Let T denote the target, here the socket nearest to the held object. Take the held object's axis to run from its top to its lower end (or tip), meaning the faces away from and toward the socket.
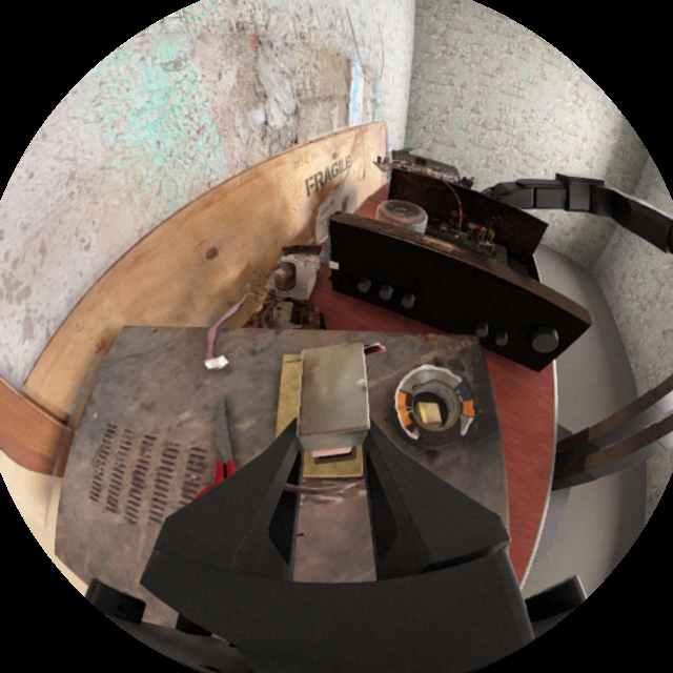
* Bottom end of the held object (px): (331, 425)
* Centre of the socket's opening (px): (335, 430)
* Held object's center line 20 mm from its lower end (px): (330, 413)
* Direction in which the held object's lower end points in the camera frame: [0.00, 0.62, 0.79]
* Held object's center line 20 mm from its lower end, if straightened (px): (330, 414)
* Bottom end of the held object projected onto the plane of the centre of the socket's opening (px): (331, 435)
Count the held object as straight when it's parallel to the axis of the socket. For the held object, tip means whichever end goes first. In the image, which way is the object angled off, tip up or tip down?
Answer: Tip down
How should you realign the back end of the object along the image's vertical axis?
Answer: Tilt it down
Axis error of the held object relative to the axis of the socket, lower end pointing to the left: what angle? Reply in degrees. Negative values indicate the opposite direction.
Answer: -1
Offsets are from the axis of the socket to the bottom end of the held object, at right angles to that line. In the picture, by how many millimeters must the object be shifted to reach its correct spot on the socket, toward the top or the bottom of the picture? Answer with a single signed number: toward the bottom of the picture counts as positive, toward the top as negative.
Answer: -3.3 mm
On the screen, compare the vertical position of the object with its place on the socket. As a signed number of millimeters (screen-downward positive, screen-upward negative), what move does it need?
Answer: -3.3 mm
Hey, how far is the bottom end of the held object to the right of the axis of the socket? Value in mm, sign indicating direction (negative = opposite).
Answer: -2.2
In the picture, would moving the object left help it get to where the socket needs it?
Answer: No
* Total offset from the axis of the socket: 4.0 mm
